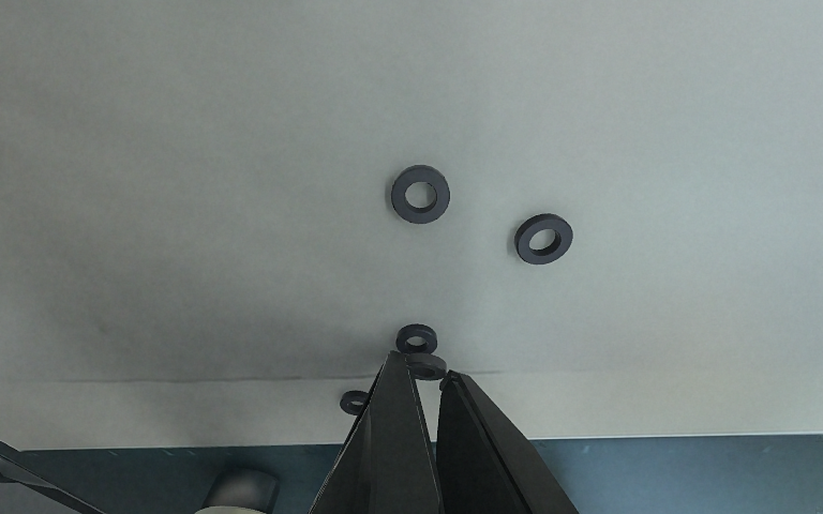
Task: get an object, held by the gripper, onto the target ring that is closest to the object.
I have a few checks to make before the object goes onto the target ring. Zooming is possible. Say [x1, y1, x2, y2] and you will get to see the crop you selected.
[360, 300, 470, 410]
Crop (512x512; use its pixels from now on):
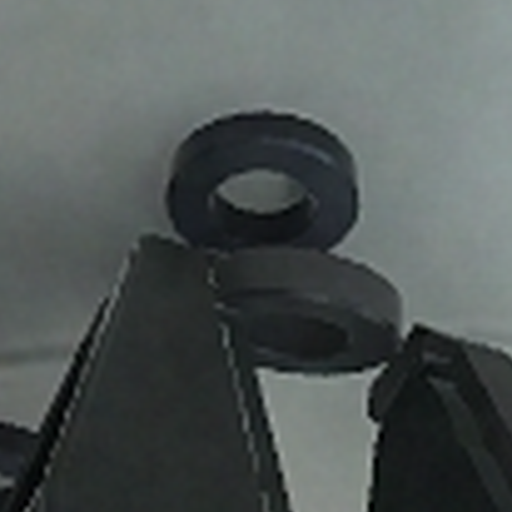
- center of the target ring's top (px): [263, 209]
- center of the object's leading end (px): [299, 290]
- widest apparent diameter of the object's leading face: 209 px
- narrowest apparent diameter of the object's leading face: 83 px
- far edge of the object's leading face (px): [301, 330]
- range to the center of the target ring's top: 6.6 cm
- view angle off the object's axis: 68°
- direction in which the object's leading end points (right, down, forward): [0.12, -0.73, 0.67]
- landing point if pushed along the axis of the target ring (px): [297, 209]
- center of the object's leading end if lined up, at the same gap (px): [262, 290]
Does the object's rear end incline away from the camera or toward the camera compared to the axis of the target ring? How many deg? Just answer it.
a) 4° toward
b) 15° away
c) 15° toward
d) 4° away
b
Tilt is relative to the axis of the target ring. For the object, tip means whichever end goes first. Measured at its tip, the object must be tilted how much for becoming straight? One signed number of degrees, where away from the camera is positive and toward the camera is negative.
+15°
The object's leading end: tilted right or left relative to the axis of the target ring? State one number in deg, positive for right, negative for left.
+6
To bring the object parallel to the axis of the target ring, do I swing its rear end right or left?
right
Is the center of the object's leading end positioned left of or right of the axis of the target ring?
right
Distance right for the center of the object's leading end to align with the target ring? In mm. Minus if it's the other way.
-1.7
